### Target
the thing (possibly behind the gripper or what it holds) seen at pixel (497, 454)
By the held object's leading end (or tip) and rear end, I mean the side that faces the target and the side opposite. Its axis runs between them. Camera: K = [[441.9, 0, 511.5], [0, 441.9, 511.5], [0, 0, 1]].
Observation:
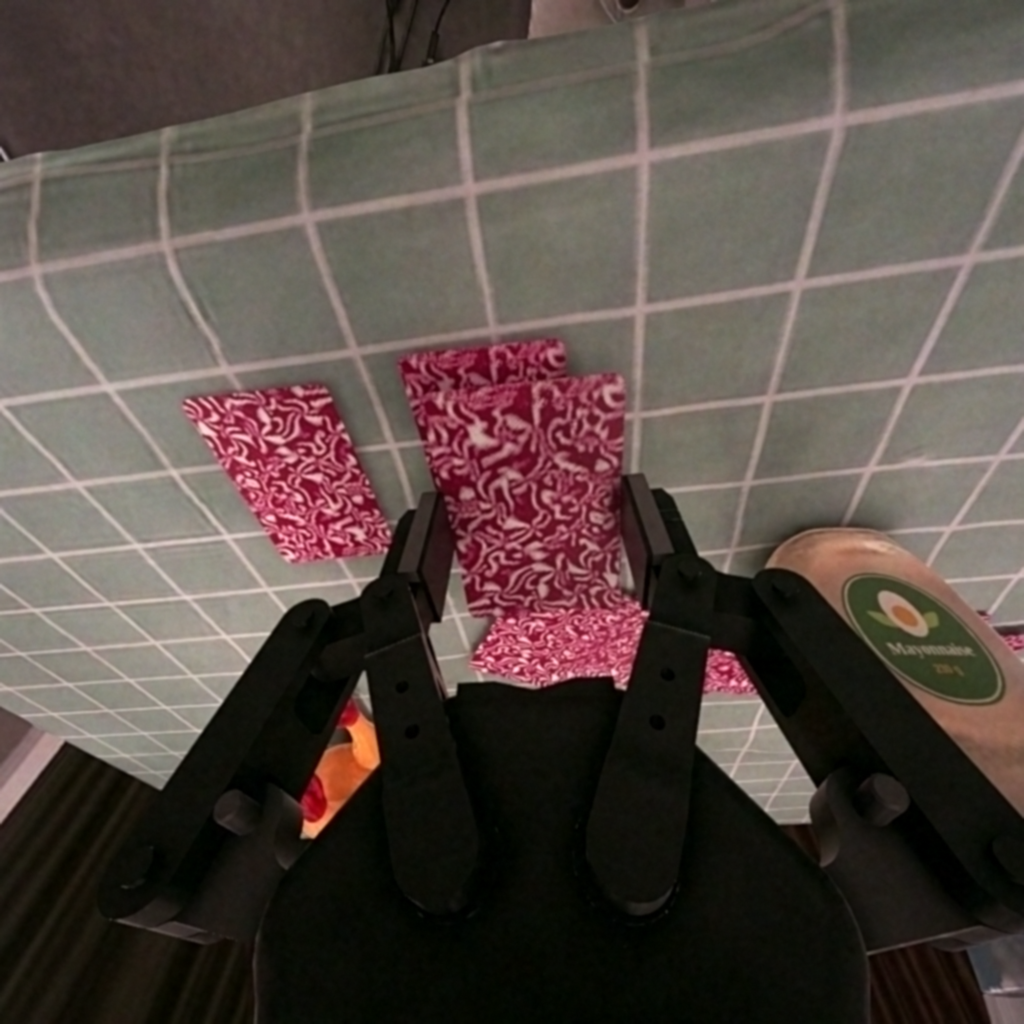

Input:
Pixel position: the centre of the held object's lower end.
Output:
x=533, y=511
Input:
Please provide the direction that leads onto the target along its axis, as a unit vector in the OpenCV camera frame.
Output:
[0.02, -0.65, 0.76]
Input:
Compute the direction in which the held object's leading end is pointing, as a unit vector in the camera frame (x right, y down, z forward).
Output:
[0.01, -0.54, 0.84]
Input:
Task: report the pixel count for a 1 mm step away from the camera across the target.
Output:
2.1
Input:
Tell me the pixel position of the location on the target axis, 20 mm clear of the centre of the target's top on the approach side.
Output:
x=494, y=485
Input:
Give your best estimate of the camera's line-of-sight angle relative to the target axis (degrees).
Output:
33 degrees
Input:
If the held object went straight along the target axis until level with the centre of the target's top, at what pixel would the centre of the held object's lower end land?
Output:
x=531, y=450
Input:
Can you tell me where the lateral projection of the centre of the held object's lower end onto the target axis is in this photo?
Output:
x=492, y=515
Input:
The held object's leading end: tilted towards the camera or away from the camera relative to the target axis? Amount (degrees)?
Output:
Away, 8 degrees
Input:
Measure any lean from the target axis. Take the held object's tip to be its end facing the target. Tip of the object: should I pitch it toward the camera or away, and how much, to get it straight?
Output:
Toward, 8°
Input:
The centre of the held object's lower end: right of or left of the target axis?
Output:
Right
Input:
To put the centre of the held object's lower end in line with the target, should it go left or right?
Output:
Left
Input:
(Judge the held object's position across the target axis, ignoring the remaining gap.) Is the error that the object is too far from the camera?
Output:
No
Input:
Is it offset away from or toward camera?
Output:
Toward
